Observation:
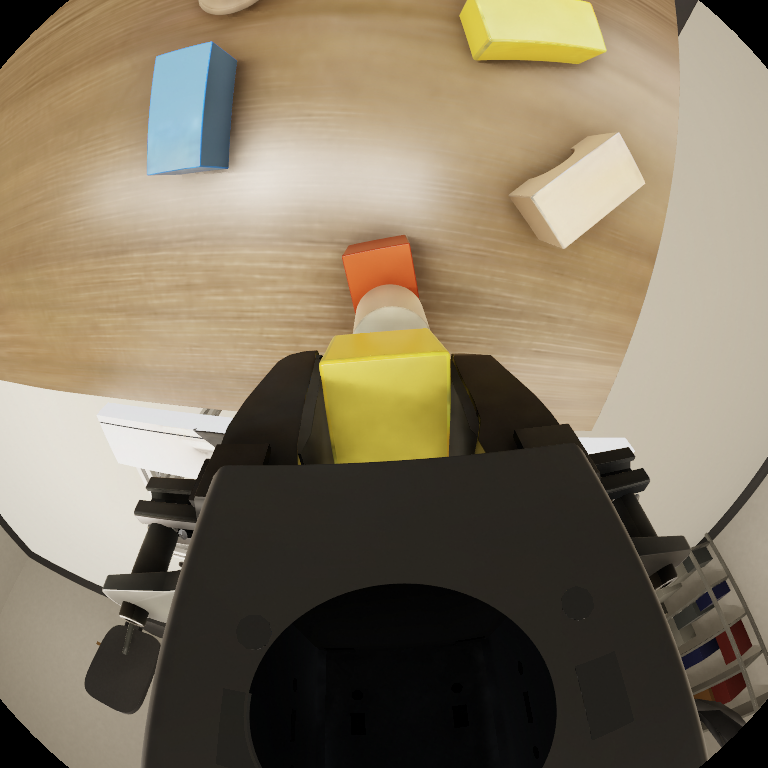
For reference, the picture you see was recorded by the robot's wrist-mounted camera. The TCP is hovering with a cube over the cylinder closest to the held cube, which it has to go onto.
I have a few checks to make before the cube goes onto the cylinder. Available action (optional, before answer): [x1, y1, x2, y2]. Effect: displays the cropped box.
[250, 300, 460, 510]
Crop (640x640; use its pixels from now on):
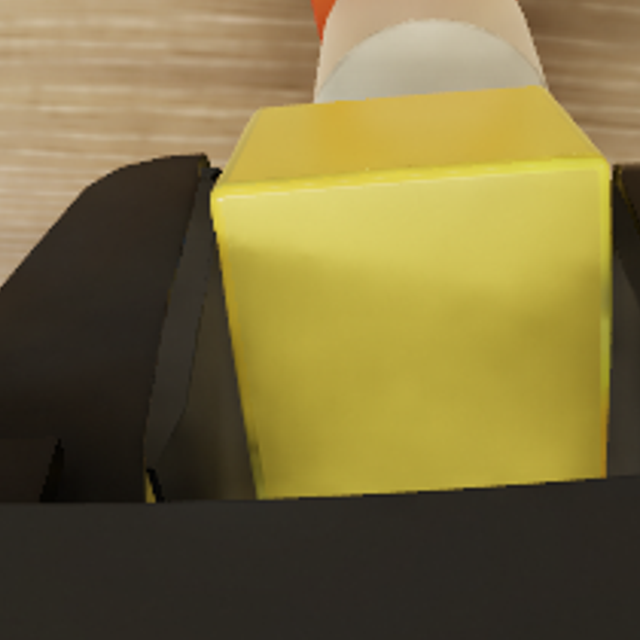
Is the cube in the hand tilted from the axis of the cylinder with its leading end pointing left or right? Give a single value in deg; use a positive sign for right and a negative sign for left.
-1.5
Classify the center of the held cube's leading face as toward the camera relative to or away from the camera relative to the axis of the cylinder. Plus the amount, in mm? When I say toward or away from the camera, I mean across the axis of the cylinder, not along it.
1 mm away
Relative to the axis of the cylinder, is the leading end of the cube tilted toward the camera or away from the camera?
away
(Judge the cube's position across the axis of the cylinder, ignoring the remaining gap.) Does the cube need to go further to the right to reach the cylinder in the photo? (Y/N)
Y
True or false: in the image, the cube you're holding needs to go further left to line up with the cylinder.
False
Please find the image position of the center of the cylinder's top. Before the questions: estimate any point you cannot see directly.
(433, 138)
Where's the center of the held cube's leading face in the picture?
(410, 236)
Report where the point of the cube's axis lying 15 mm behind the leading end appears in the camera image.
(415, 289)
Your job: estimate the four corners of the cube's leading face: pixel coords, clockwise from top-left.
(250, 107), (548, 83), (557, 354), (283, 376)
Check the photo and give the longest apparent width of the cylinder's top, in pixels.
248
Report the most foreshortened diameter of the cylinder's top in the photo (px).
224
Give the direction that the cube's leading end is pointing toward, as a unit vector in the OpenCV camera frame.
[-0.03, -0.33, 0.94]
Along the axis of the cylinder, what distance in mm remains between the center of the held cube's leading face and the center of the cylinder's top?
22 mm
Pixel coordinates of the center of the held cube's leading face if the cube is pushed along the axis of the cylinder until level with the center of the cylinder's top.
(408, 143)
